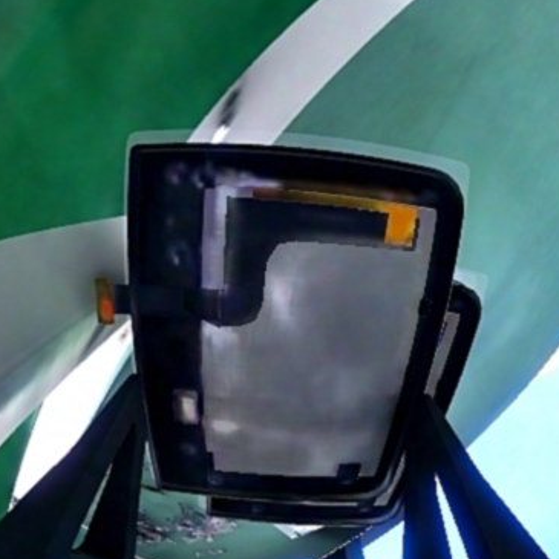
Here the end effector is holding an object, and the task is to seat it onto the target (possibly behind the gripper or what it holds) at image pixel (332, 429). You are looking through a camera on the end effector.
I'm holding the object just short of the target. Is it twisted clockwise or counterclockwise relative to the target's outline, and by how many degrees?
Counterclockwise, 4 degrees.
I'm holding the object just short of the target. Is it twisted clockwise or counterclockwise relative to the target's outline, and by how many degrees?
Counterclockwise, 4 degrees.
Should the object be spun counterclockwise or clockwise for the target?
Clockwise
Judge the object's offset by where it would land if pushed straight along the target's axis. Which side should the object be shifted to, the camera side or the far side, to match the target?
The far side, 35.5 mm.
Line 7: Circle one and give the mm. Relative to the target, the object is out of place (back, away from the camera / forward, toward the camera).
Forward, toward the camera, 35.5 mm
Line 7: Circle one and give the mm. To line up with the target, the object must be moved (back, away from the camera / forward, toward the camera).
Back, away from the camera, 35.5 mm
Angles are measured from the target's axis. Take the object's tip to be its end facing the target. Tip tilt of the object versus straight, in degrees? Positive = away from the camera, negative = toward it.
-2°
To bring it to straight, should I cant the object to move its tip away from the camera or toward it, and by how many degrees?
Tip away from the camera, 2°
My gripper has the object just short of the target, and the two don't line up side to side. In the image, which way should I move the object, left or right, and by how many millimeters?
Right, 12.0 mm
